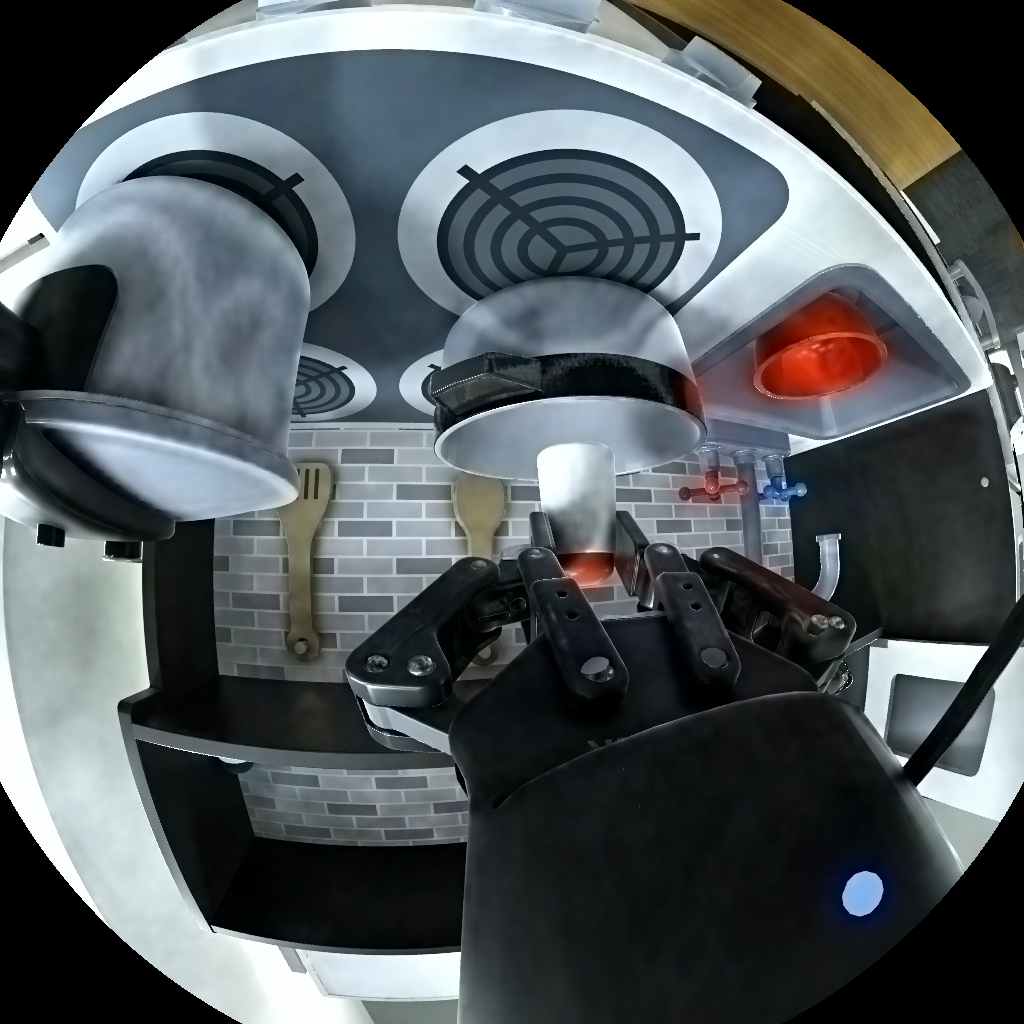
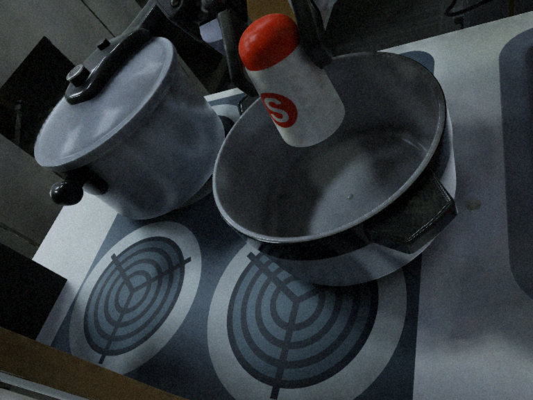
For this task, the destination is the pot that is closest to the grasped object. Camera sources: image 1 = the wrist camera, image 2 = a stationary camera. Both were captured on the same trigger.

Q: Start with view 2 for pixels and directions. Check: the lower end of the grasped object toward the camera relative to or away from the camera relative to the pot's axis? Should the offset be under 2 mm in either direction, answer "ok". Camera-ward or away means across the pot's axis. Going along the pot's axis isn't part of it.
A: Away
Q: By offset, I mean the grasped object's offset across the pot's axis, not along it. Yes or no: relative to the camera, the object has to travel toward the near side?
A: Yes
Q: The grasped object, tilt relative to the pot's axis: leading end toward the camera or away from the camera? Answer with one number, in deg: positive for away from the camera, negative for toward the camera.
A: -4
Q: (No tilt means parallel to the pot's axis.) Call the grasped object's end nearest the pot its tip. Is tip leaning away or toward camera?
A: toward
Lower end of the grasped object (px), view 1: (575, 453)
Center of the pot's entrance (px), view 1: (571, 452)
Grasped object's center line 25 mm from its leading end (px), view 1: (578, 508)
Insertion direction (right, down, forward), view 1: [-0.03, -0.99, 0.14]
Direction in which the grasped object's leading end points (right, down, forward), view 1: [-0.02, -0.98, 0.21]
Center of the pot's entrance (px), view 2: (314, 135)
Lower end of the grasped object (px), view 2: (314, 124)
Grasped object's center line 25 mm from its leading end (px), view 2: (292, 86)
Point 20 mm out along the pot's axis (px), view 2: (297, 107)
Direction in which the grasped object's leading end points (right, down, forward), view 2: [0.48, 0.61, 0.63]
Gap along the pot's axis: 2.2 mm
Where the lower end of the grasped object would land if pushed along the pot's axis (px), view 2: (315, 127)
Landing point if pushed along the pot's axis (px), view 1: (575, 448)
